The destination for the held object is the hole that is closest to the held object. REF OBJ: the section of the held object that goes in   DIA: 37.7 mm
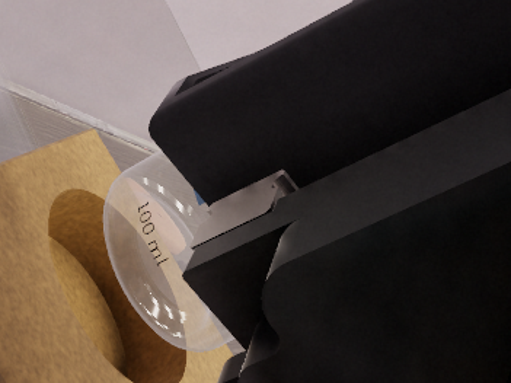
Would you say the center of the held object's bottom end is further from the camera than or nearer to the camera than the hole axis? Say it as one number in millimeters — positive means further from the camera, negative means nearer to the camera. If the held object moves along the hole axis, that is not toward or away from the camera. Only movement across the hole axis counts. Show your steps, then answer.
Leading end at (163, 262), hole at (122, 286)
Gap along the axis ≈ 9.9 mm
Pushed straight in, it lands at (118, 289)
Its miss has a component of 4.3 px nearer to the camera
Scale that way ≈ 2.27 px/mm
Offset = 4.3 / 2.27 = 1.9 mm
Answer: -1.9

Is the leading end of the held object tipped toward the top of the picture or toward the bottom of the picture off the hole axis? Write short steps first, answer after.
Leading end at (163, 262)
10 mm back along its center line: (207, 238)
If it were straight, that would be at (208, 235)
The difference has a component of 1.7 px toward the bottom of the picture
At about 5.3 px/mm, that's 1.7 / 5.3 = 0.3 mm
Its back end leans asin(0.3 / 10) = 2° that way, so its leading end points toward the top of the picture
Answer: Up

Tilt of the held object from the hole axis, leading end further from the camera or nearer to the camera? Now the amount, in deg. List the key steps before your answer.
Leading end at (163, 262)
10 mm back along its center line: (207, 238)
If it were straight, that would be at (208, 235)
The difference has a component of 2.3 px nearer to the camera
At about 1.71 px/mm, that's 2.3 / 1.71 = 1.3 mm
Its back end leans asin(1.3 / 10) = 7° that way, so its leading end points further from the camera
Answer: Further, 7°
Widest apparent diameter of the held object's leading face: 194 px
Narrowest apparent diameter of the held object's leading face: 98 px
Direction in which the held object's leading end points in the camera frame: [-0.86, 0.49, 0.13]
